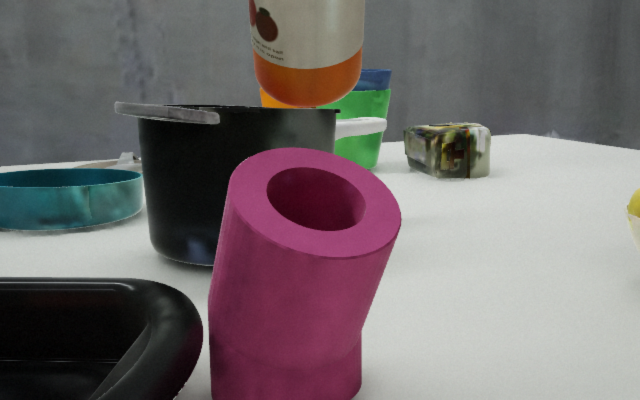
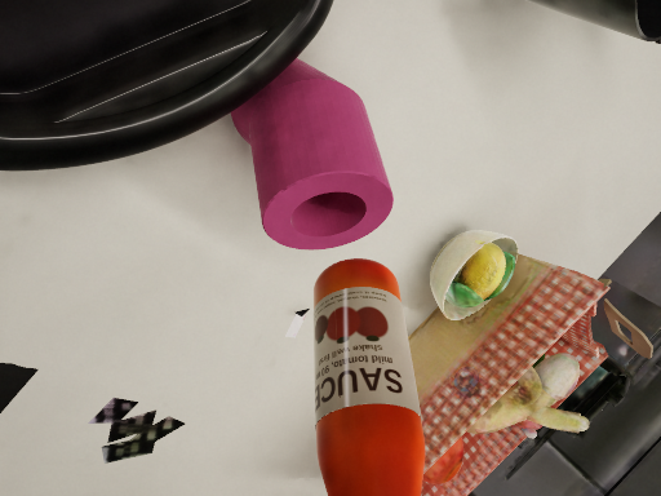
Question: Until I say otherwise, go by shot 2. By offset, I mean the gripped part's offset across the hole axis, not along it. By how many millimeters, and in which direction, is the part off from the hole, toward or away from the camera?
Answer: 10.2 mm toward the camera
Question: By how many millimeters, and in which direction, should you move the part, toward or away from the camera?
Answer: 10.2 mm away from the camera
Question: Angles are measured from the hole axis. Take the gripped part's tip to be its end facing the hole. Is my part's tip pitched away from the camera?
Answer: Yes.
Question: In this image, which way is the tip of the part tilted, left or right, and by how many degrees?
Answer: Right, 7 degrees
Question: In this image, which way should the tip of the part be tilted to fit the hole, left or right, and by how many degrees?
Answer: Left, 7 degrees
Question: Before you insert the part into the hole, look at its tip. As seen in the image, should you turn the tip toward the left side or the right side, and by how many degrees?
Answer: The left side, 7 degrees
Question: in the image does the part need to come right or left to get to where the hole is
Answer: left
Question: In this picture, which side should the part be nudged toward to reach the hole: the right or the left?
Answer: It should be nudged toward the left.
